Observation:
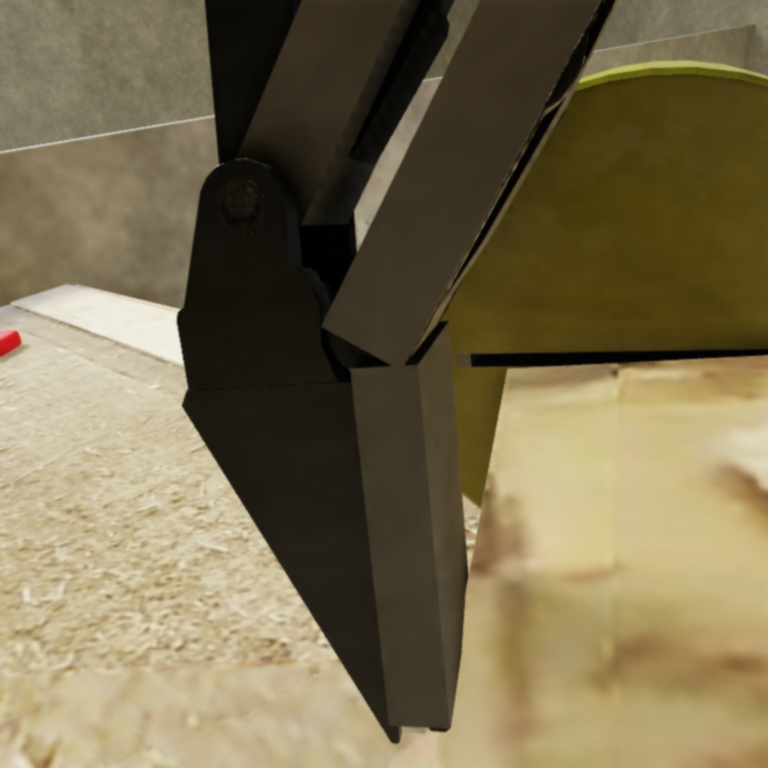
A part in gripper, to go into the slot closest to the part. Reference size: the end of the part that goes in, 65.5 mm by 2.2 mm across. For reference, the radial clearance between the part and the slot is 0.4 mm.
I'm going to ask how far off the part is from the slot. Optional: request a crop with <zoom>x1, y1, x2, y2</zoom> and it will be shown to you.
<zoom>308, 270, 768, 730</zoom>
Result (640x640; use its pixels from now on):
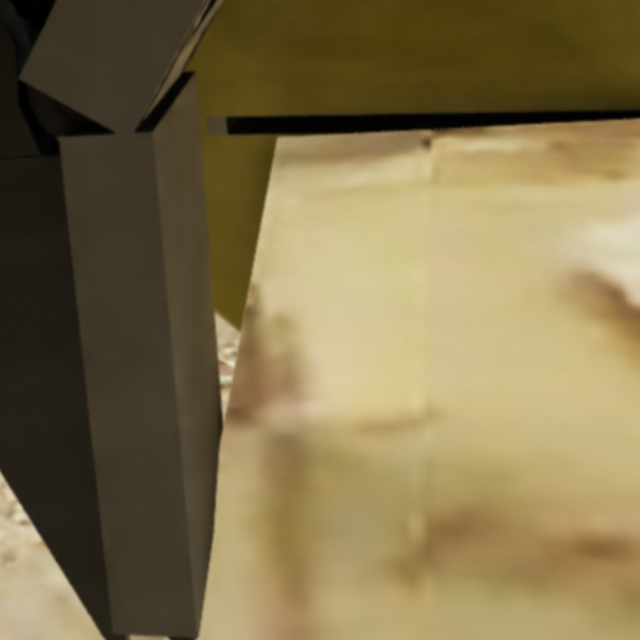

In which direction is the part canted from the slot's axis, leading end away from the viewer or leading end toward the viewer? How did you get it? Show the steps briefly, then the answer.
Leading end at [510, 130]
50 mm back along its center line: [616, 412]
If it were straight, that would be at [520, 356]
The difference has a component of 52.8 px away from the viewer
At about 9.21 px/mm, that's 52.8 / 9.21 = 5.7 mm
Its rear end leans asin(5.7 / 50) = 7° that way, so its leading end points toward the viewer
Answer: toward

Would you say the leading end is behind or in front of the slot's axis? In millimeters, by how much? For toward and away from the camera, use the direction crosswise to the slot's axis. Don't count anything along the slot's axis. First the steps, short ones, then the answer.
Leading end at [510, 130], slot at [453, 122]
Gap along the axis ≈ 7.9 mm
Pushed straight in, it lands at [509, 108]
Its miss has a component of 15.0 px toward the viewer
Scale that way ≈ 6.57 px/mm
Offset = 15.0 / 6.57 = 2.3 mm
Answer: 2.3 mm in front

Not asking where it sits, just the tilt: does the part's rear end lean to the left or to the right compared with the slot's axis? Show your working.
Leading end at [510, 130]
50 mm back along its center line: [616, 412]
If it were straight, that would be at [520, 356]
The difference has a component of 100.8 px to the right
At about 12.56 px/mm, that's 100.8 / 12.56 = 8.0 mm
Its rear end leans asin(8.0 / 50) = 9° that way, so its leading end points to the left
Answer: right

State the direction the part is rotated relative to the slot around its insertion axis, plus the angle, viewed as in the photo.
clockwise, 2°

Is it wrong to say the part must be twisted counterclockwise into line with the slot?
No

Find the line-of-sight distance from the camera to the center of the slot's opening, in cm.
14.6 cm

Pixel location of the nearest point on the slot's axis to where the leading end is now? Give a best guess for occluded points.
[451, 145]

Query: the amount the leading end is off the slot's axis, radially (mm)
7.7
